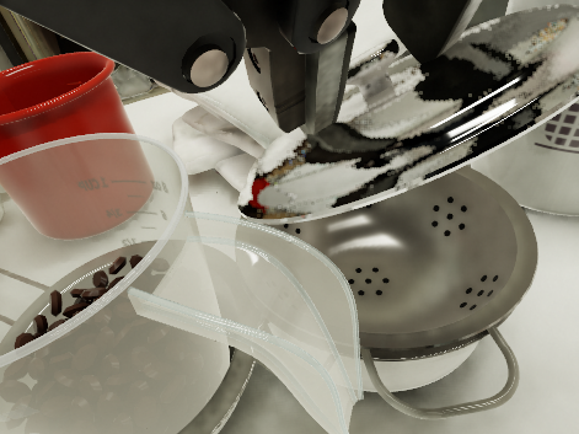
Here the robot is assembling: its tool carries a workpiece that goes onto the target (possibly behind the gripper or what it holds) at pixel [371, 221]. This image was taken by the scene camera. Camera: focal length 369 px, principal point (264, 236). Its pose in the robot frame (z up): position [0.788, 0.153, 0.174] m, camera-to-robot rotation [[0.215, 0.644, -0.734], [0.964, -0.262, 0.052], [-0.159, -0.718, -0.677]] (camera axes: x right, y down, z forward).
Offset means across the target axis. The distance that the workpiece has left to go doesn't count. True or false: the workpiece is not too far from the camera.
True

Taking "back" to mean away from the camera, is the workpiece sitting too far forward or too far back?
too far forward

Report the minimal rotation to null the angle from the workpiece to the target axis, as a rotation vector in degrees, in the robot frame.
[-17, 22, 0]

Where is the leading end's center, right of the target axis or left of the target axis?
right

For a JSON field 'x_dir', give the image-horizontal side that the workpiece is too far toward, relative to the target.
right

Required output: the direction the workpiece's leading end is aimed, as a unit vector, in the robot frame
[0.36, 0.29, -0.88]

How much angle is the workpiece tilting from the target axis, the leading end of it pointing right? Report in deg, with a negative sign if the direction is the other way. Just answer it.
25

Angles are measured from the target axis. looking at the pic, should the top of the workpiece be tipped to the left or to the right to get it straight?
right

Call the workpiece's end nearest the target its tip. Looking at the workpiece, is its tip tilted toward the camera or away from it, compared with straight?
toward

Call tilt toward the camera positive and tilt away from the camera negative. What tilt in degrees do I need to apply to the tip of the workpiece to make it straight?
-12°

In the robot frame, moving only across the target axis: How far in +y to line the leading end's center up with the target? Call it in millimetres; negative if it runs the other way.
-1.8

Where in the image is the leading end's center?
(390, 119)

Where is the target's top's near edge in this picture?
(361, 348)

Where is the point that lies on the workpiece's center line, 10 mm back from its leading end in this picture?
(375, 86)

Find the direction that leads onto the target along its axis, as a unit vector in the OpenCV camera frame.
[0.16, 0.72, 0.68]

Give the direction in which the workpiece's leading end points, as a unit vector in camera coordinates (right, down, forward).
[0.50, 0.79, 0.35]

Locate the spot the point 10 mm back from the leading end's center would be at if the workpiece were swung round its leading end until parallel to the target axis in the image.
(392, 83)

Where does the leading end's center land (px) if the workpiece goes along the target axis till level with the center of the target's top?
(381, 228)
